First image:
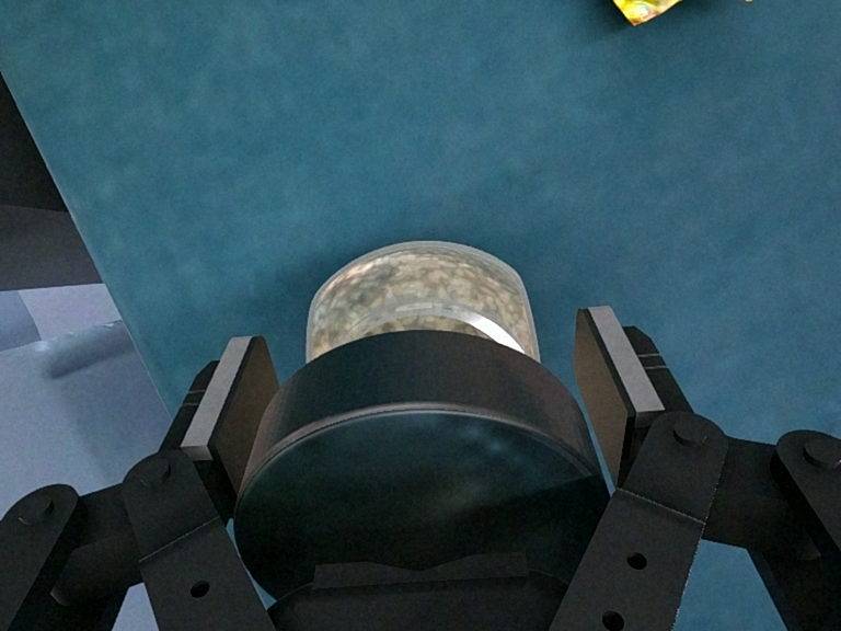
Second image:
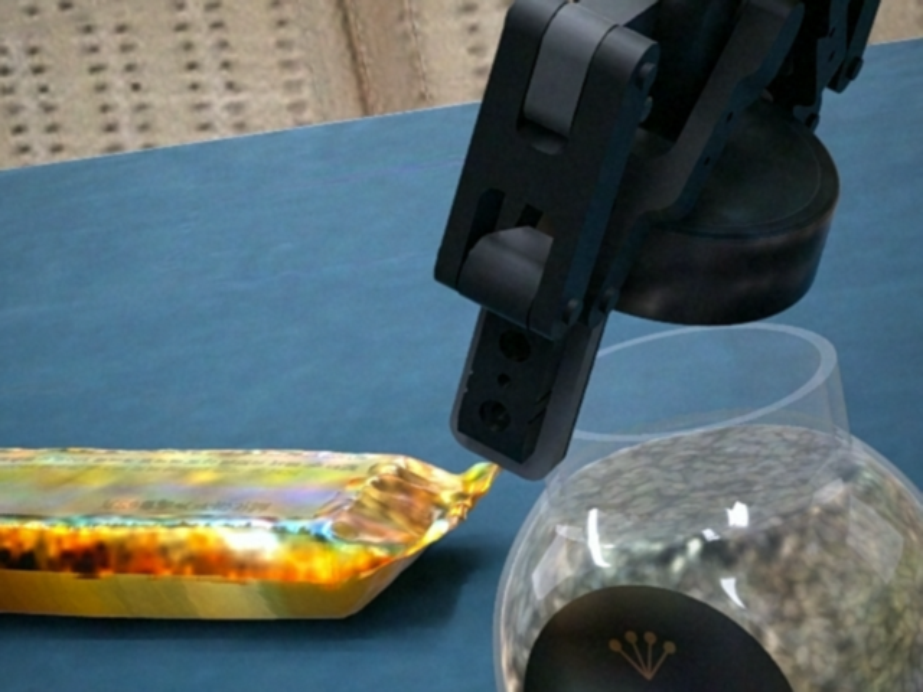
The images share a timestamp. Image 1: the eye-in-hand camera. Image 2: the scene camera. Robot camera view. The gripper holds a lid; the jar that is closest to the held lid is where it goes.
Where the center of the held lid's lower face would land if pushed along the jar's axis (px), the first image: (424, 418)
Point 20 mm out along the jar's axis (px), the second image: (664, 284)
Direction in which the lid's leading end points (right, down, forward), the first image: [0.00, -0.55, 0.84]
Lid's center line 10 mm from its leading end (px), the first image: (423, 503)

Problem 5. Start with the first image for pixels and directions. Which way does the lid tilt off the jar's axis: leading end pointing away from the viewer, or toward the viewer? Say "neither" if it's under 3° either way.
Toward

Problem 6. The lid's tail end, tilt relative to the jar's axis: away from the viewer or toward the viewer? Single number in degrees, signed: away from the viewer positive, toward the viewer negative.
+27
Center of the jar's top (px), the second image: (682, 379)
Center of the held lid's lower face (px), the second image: (650, 230)
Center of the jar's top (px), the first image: (426, 420)
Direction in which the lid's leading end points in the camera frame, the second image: [-0.21, 0.81, 0.54]

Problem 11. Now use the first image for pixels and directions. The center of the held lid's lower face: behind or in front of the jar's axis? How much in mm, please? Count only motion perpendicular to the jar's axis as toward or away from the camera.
0.6 mm in front

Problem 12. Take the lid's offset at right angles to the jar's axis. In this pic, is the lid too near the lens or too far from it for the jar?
Too near
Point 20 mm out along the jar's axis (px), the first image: (426, 446)

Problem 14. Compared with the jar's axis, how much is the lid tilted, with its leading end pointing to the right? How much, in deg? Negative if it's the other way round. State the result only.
-1

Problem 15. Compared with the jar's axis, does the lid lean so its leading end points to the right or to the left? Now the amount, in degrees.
1° left
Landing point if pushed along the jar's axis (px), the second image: (678, 380)
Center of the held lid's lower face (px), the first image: (423, 462)
